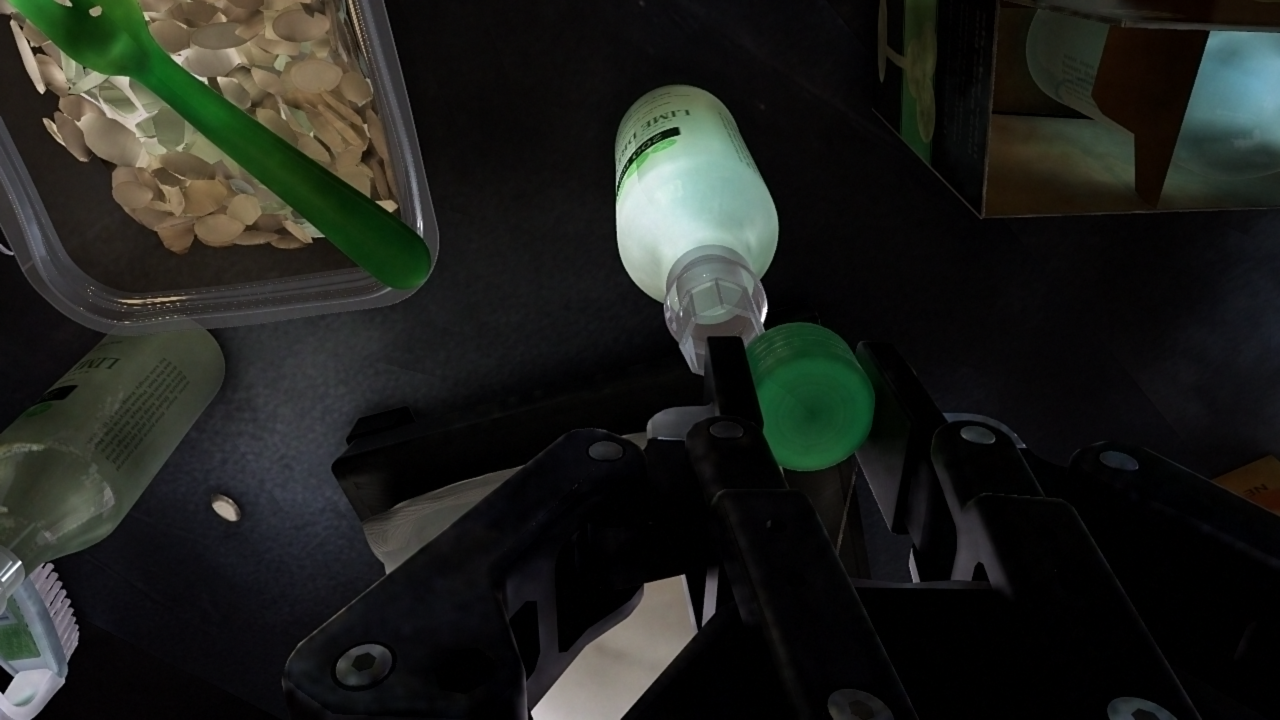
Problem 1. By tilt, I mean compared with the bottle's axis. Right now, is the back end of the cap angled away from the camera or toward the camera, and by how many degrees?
Toward the camera, 10 degrees

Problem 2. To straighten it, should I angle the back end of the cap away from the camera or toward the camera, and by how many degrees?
Away from the camera, 10 degrees

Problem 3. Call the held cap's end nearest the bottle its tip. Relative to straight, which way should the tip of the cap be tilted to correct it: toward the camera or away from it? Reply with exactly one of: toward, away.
toward

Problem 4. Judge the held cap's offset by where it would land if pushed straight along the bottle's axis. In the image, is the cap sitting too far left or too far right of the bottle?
Right
